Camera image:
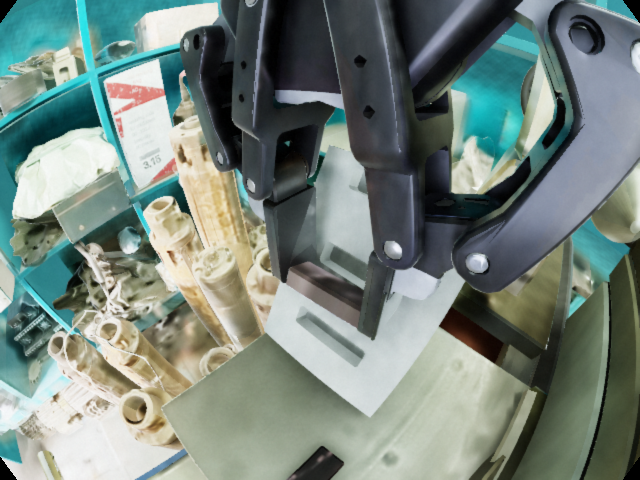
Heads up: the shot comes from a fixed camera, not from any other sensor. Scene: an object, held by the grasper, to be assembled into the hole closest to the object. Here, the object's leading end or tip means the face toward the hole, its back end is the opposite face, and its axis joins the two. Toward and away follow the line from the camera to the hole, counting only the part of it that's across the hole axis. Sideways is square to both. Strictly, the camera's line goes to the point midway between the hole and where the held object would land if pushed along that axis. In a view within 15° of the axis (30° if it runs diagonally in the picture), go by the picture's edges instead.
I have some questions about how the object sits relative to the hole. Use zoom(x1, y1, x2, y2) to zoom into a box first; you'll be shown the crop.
zoom(270, 210, 440, 380)
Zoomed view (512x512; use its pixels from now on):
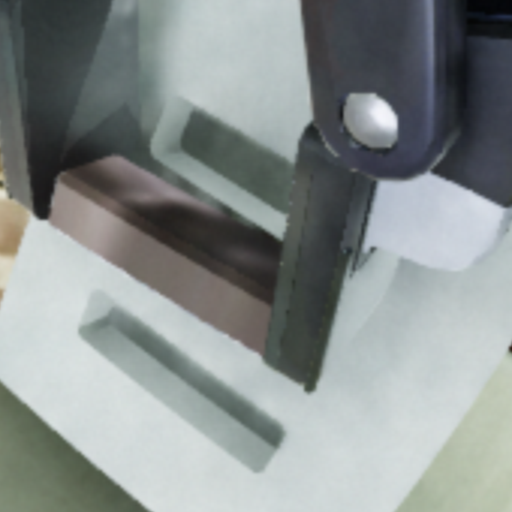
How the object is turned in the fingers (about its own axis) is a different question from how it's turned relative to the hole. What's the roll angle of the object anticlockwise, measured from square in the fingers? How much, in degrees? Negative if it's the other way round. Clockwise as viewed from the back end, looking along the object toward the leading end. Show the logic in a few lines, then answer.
Across its leading end, its midline runs from [107, 176] to [329, 299]
Square in the fingers, that would run from [108, 174] to [328, 301]
So it's rolled about 1° anticlockwise
Final answer: 1
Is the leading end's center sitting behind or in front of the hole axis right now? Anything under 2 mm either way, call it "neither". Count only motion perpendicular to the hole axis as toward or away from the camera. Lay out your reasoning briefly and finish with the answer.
Leading end at [211, 234], hole at [266, 188]
Gap along the axis ≈ 5.9 mm
Pushed straight in, it lands at [231, 226]
Its miss has a component of 45.2 px away from the viewer
Scale that way ≈ 6.07 px/mm
Offset = 45.2 / 6.07 = 7.4 mm
Final answer: behind
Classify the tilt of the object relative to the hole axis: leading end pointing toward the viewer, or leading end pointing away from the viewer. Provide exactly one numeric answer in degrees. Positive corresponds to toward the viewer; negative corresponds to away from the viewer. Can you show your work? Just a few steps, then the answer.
If it were straight, the object would be seen about 33° from end-on
It's seen about 35° from end-on
Its back end leans 35 - 33 = 2° away from the viewer, so its leading end points toward the viewer
Final answer: 2
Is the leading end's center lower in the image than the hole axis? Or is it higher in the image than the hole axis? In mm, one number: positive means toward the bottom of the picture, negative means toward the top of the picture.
3.4
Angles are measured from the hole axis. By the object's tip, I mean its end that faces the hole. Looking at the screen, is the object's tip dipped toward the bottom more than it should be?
No
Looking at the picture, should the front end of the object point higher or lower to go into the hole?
lower
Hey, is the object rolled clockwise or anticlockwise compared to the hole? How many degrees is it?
4 deg anticlockwise
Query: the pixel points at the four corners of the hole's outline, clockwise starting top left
[171, 90], [404, 228], [368, 295], [146, 153]
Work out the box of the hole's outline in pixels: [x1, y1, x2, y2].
[146, 90, 404, 295]
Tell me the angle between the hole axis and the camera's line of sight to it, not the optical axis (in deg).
28
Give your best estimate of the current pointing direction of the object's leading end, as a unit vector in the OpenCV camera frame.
[0.57, -0.11, 0.81]
